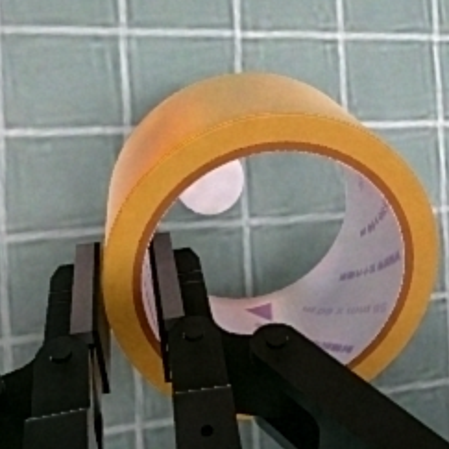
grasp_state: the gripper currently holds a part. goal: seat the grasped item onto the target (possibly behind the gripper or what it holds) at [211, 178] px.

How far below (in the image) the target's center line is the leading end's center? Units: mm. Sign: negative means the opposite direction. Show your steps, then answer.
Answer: Leading end at [245, 205], target at [211, 178]
Gap along the axis ≈ 33.0 mm
Pushed straight on, it lands at [220, 201]
Its miss has a component of 23.6 px down in the image
Scale that way ≈ 2.53 px/mm
Offset = 23.6 / 2.53 = 9.3 mm
So: 9.3

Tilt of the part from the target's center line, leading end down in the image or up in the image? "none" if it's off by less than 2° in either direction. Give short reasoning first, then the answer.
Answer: Leading end at [245, 205]
50 mm back along its center line: [274, 271]
If it were straight, that would be at [298, 211]
The difference has a component of 60.2 px down in the image
At about 3.58 px/mm, that's 60.2 / 3.58 = 16.8 mm
Its rear end leans asin(16.8 / 50) = 20° that way, so its leading end points up in the image
So: Up

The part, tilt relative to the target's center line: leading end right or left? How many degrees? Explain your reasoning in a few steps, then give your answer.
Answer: Leading end at [245, 205]
50 mm back along its center line: [274, 271]
If it were straight, that would be at [298, 211]
The difference has a component of 20.7 px left
At about 3.34 px/mm, that's 20.7 / 3.34 = 6.2 mm
Its rear end leans asin(6.2 / 50) = 7° that way, so its leading end points right
So: 7° right
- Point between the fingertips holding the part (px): [128, 278]
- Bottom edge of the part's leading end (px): [238, 323]
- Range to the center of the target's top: 26.8 cm
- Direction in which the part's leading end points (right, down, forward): [-0.16, -0.31, 0.94]
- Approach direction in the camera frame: [-0.30, 0.02, 0.95]
